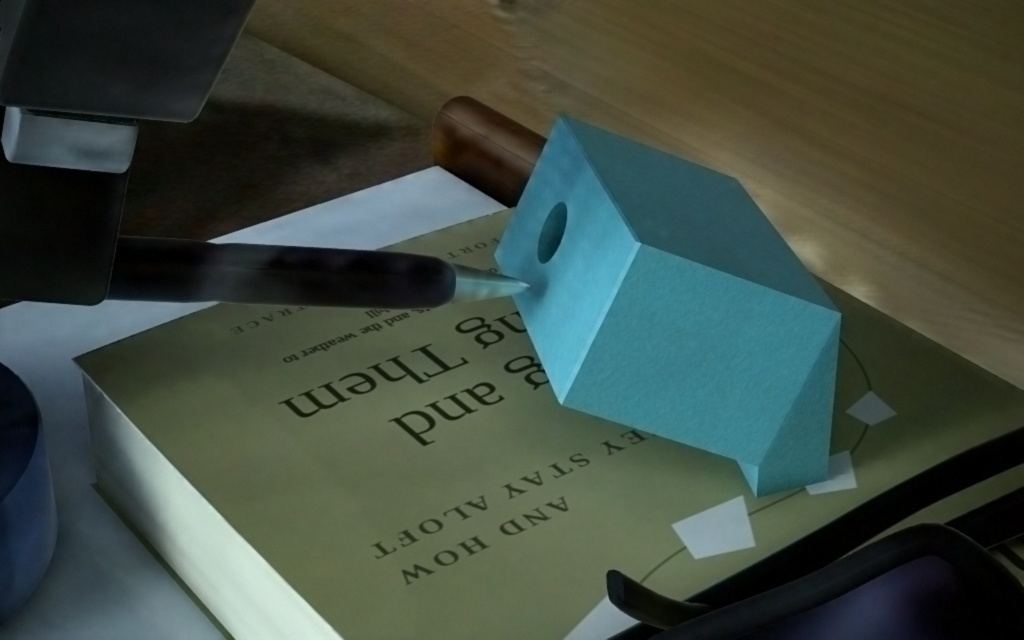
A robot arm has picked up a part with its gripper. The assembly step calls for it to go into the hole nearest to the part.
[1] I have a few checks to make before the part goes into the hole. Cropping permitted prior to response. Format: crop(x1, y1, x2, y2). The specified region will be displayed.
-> crop(370, 130, 680, 440)
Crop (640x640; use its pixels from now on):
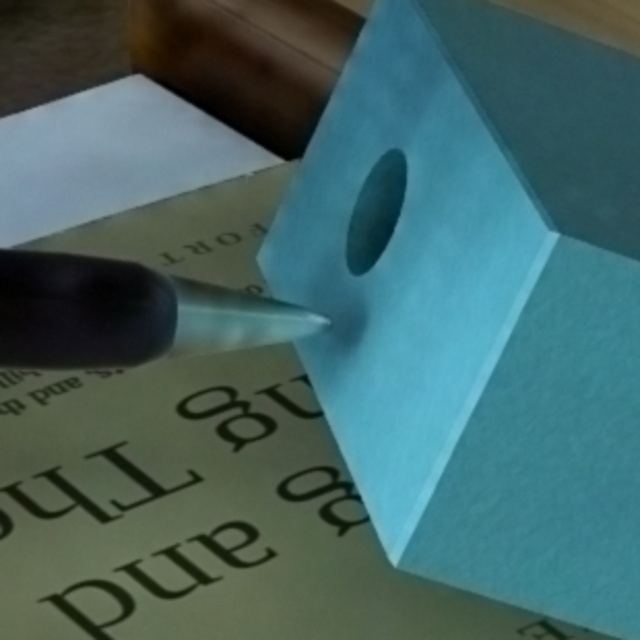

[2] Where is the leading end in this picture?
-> [332, 324]

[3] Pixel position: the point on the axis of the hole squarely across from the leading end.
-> [345, 201]

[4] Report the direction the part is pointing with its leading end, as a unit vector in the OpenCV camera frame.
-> [0.93, 0.04, 0.35]

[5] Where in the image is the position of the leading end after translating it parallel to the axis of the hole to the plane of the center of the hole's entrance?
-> [364, 334]

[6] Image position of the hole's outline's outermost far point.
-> [354, 205]

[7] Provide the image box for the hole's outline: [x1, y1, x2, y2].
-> [345, 147, 407, 276]

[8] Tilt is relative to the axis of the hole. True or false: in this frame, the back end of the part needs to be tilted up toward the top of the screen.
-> True

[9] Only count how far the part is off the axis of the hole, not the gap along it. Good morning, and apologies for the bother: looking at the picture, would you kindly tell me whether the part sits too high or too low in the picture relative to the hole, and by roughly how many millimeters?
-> Too low, by 10.2 mm

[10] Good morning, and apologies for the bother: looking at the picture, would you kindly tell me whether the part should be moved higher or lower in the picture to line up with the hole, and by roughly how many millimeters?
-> Higher, by 10.2 mm

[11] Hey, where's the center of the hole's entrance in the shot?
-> [376, 212]

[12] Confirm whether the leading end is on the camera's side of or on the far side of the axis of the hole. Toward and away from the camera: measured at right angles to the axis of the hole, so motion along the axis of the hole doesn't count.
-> Camera's side

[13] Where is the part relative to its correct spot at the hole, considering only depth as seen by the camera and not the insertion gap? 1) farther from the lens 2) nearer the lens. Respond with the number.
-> 2

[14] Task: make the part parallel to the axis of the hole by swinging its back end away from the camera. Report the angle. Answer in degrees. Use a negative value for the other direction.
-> +3

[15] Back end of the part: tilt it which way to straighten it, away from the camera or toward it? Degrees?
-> Away from the camera, 3°

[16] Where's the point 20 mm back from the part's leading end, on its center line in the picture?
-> [105, 314]
